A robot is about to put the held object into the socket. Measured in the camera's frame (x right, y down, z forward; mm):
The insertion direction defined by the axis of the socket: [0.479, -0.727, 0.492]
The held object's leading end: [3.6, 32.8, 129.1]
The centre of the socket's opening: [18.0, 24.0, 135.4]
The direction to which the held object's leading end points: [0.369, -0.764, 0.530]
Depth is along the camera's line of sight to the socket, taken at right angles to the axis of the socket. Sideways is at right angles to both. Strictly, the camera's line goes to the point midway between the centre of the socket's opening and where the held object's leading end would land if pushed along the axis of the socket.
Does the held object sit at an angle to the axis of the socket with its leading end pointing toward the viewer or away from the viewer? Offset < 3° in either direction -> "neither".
neither
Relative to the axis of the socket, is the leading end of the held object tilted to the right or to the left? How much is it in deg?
left, 6.8°
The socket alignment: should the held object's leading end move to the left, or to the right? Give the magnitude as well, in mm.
right, 7.4 mm
